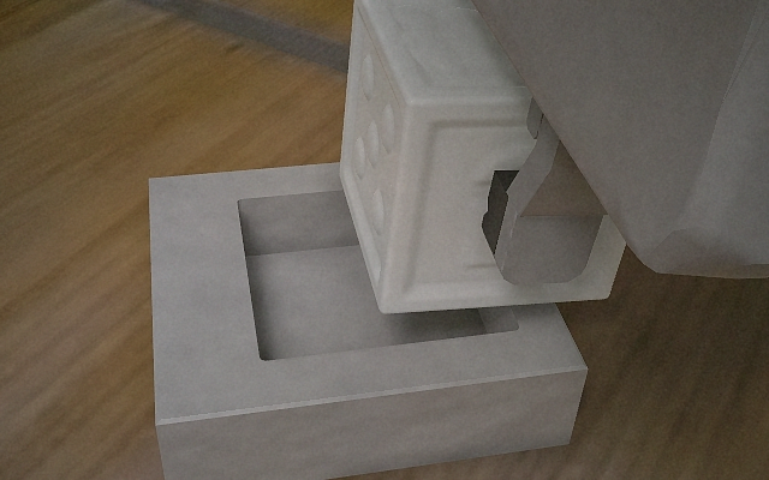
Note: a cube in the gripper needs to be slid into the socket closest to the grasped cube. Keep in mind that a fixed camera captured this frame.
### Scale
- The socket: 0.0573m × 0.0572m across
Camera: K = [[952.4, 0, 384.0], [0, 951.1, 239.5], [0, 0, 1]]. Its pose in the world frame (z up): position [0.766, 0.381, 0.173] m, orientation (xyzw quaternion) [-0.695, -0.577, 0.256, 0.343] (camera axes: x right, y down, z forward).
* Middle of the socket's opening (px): [368, 260]
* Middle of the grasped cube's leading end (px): [465, 234]
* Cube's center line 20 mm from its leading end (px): [478, 166]
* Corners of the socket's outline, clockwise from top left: [236, 199], [454, 179], [520, 330], [260, 361]
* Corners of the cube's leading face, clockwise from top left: [338, 175], [533, 169], [609, 301], [379, 316]
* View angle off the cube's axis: 53.3°
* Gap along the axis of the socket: 2.4 mm
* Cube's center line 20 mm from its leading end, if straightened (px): [473, 166]
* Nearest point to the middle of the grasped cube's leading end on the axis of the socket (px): [368, 252]
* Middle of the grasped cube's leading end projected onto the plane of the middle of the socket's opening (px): [464, 242]
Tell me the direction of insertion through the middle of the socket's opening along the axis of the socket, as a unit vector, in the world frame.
[0.00, 0.00, -1.00]
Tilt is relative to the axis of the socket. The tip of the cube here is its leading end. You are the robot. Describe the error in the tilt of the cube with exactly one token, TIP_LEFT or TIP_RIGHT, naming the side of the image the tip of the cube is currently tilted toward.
TIP_LEFT
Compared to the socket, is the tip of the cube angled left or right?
Left.
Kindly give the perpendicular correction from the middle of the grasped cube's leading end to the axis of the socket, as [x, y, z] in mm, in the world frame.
[3.0, -24.5, 0.0]
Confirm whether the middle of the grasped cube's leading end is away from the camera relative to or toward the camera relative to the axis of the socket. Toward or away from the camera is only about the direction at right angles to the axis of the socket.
Away
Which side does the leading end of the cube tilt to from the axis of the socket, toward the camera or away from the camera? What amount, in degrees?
1.6° toward
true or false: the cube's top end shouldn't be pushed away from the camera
true
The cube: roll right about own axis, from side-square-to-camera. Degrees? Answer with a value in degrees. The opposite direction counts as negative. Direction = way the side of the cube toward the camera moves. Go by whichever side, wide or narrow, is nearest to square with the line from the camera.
22.2
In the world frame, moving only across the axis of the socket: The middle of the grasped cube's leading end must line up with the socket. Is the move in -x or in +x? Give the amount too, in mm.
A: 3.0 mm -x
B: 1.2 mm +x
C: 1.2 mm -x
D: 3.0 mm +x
D
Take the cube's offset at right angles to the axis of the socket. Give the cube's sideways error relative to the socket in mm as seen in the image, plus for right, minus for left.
+22.7 mm
